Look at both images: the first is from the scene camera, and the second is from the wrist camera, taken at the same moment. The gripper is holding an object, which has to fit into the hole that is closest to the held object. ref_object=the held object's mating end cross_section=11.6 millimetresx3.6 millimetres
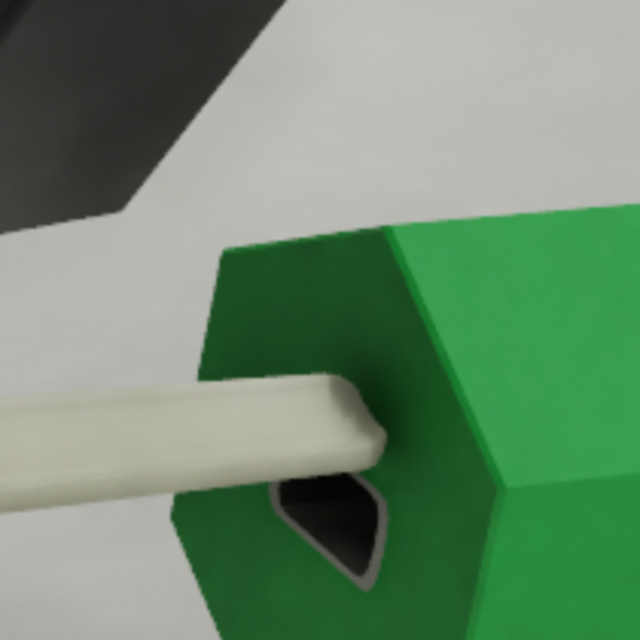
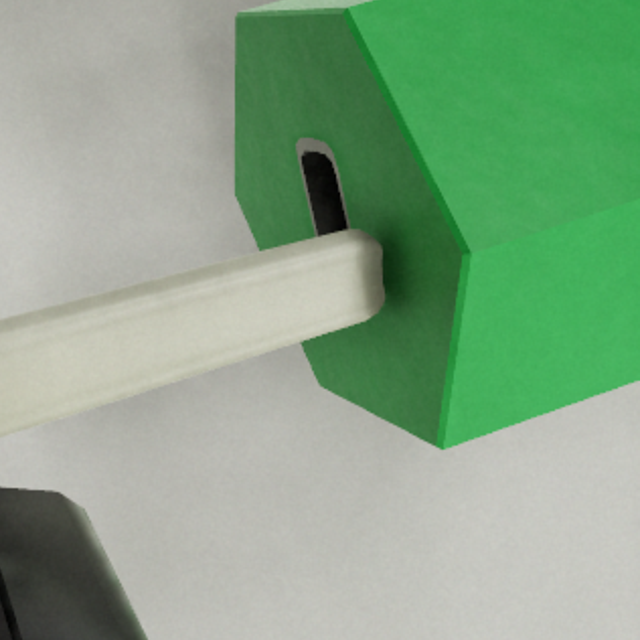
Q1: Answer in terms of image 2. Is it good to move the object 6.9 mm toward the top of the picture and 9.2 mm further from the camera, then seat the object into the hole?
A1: Not yet. Turn the object 16° anticlockwise, as seen from its tail end. Then make that move, and guide it straight in.
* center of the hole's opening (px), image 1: (328, 503)
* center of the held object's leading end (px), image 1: (367, 419)
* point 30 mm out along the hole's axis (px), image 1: (46, 534)
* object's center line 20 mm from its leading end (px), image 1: (176, 438)
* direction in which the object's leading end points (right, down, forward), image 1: [0.83, -0.08, 0.55]
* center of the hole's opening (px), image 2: (329, 218)
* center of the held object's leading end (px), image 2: (378, 269)
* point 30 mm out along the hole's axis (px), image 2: (86, 294)
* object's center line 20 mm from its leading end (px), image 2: (207, 319)
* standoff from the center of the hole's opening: 0.6 mm
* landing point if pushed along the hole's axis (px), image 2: (383, 267)
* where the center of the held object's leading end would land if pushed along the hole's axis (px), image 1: (373, 419)
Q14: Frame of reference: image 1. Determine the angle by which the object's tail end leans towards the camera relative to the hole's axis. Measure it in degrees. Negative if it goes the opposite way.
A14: -1
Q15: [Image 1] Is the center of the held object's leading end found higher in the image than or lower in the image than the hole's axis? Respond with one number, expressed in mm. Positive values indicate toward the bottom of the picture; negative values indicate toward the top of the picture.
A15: -7.2
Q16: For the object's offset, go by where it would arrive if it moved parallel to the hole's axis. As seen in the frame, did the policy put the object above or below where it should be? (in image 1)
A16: Above
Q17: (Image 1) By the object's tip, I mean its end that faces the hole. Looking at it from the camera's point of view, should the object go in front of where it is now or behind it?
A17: behind
